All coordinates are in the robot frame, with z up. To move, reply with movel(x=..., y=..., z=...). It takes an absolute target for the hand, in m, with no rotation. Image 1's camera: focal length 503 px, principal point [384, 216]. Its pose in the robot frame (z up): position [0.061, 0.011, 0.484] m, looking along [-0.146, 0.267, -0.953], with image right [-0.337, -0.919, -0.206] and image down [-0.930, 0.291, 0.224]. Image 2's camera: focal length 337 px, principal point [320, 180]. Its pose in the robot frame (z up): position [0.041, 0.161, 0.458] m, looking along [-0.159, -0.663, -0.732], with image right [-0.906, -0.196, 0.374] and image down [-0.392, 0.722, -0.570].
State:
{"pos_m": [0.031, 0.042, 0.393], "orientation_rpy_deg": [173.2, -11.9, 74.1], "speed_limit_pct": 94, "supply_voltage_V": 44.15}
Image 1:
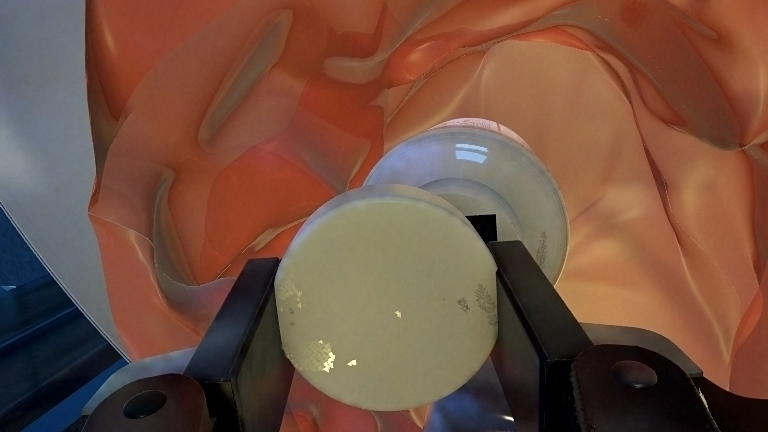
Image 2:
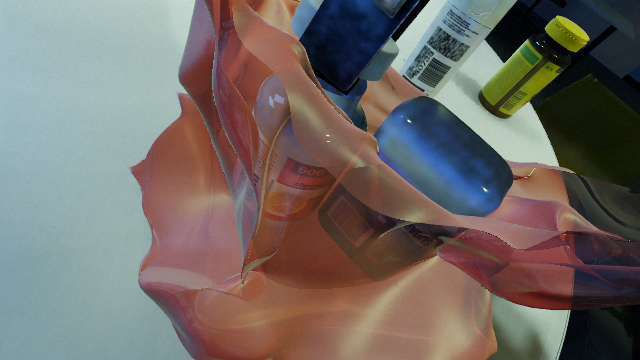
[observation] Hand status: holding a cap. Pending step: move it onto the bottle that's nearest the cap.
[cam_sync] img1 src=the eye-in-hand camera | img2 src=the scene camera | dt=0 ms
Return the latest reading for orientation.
[173.2, -11.9, 74.1]
